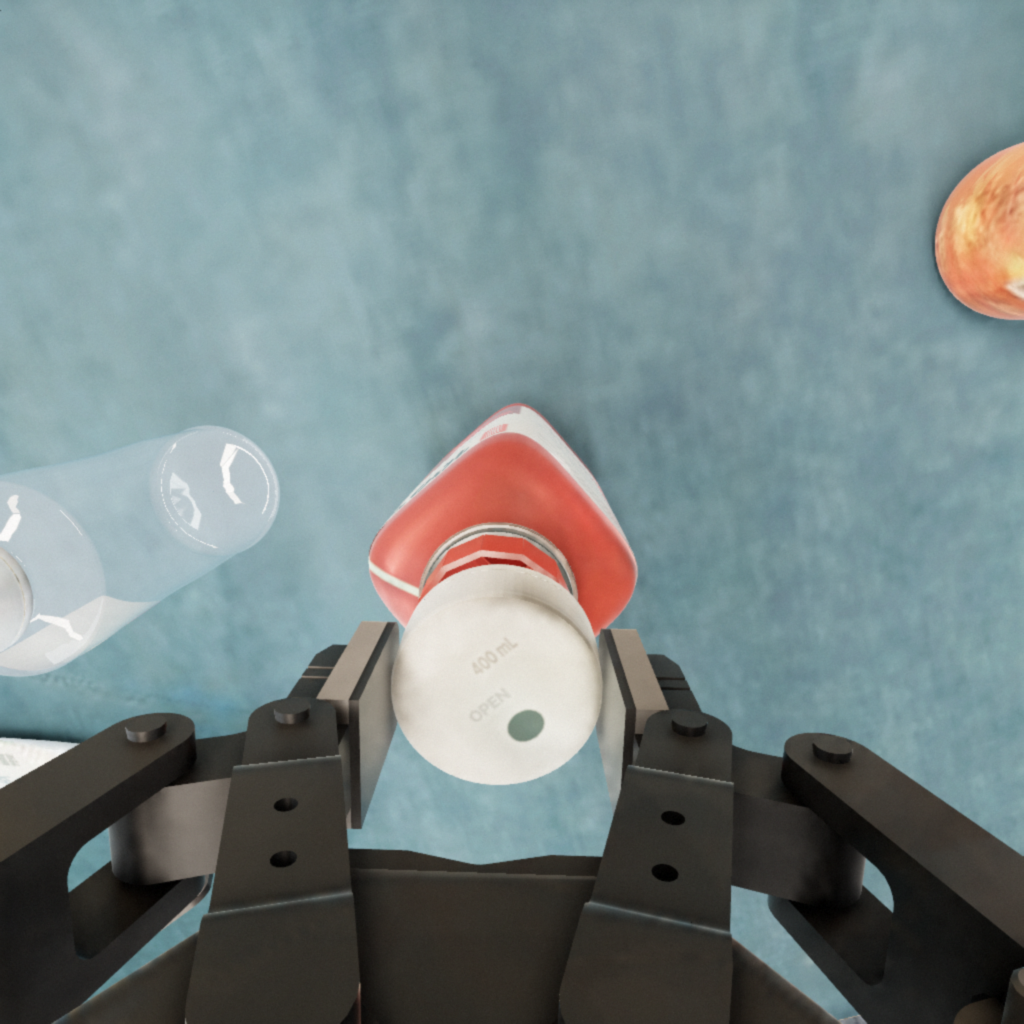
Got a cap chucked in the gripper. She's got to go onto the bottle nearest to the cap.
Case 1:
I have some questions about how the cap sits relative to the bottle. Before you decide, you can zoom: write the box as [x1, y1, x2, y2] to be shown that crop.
[400, 460, 750, 810]
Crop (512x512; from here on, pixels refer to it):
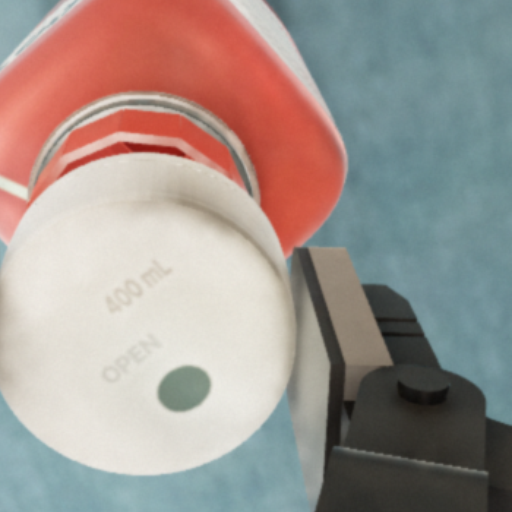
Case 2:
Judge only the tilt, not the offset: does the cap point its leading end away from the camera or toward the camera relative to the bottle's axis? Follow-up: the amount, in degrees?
Toward, 3°
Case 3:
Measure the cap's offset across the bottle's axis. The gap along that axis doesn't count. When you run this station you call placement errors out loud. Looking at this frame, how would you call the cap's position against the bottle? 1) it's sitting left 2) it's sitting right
2
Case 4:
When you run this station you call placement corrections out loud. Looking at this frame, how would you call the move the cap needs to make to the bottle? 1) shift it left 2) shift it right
1
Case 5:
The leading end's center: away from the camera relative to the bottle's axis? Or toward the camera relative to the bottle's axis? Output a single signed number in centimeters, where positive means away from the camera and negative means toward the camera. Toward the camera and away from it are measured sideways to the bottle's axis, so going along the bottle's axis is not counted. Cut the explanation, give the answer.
0.3
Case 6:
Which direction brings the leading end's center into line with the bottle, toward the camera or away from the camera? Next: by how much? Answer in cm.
Toward, 0.3 cm
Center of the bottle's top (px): x=137, y=243
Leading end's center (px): x=145, y=284
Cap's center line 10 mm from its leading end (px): x=143, y=317
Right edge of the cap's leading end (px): x=285, y=300
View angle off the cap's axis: 26°
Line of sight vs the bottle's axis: 21°
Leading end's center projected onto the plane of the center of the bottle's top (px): x=147, y=265
